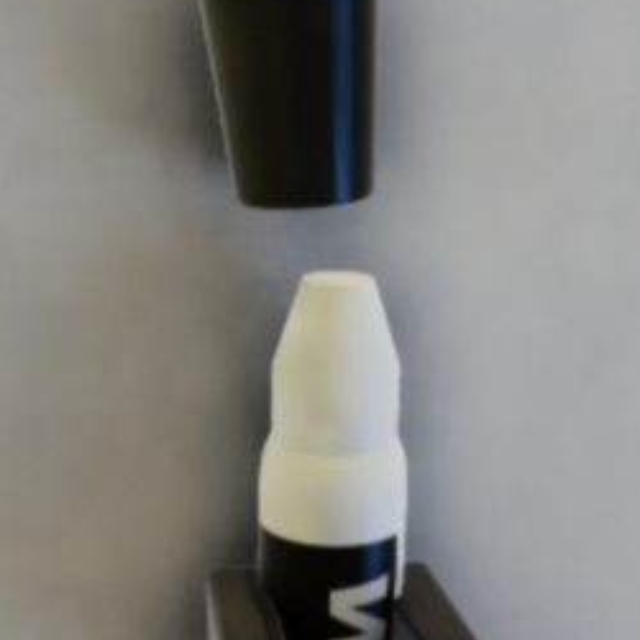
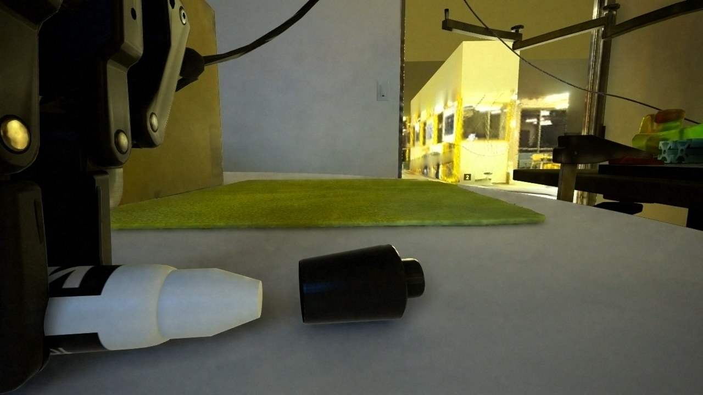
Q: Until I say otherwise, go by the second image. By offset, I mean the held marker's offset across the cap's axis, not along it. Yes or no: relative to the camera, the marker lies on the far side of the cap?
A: No
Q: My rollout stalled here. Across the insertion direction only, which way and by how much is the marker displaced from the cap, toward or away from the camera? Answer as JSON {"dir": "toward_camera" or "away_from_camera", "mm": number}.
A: {"dir": "toward_camera", "mm": 3}
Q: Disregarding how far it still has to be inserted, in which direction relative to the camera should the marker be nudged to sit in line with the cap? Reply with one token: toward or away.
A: away
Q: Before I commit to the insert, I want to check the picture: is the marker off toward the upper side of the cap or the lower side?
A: It's off toward the lower side in the picture.
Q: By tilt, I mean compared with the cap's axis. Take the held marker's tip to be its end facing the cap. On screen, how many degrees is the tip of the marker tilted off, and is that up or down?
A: 4°, down
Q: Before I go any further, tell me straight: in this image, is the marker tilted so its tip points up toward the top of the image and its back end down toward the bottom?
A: No
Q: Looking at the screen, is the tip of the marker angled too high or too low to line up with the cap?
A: Too low
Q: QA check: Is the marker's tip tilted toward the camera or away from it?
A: The tip is tilted 4° toward the camera.
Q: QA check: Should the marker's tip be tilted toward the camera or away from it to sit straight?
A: The tip should be tilted 4° away from the camera.
